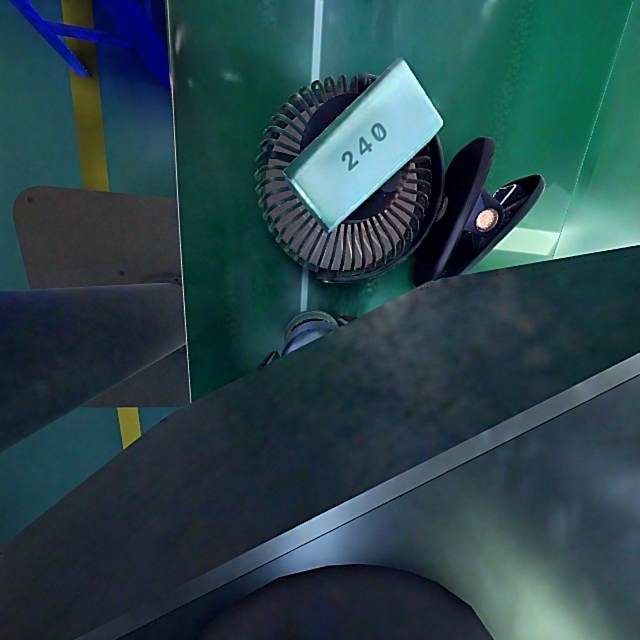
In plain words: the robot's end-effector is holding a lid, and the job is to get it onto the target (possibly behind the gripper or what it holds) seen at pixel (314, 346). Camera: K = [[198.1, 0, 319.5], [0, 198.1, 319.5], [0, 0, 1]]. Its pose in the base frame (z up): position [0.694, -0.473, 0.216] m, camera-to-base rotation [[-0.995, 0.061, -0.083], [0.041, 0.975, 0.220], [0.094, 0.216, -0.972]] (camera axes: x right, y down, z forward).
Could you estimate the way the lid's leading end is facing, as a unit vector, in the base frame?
[0.03, -0.05, -1.00]
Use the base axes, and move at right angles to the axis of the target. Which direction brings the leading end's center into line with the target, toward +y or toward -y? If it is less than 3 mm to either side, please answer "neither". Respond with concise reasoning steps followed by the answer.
Move to the right ≈ -0.6 mm, along [-0.99, -0.14, 0.00]
Move away from the viewer ≈ -1.3 mm, along [-0.14, 0.99, 0.00]
y: -0.6 × -0.14 + -1.3 × 0.99 = -1.2 mm
Answer: neither
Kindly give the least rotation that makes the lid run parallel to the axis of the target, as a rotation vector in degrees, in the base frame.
[3, 2, 0]
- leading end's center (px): (317, 354)
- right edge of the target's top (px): (343, 339)
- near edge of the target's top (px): (308, 317)
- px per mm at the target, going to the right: 1.0
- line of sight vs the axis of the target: 20°
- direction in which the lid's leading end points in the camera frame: [-0.13, -0.26, 0.96]
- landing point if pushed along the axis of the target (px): (315, 347)
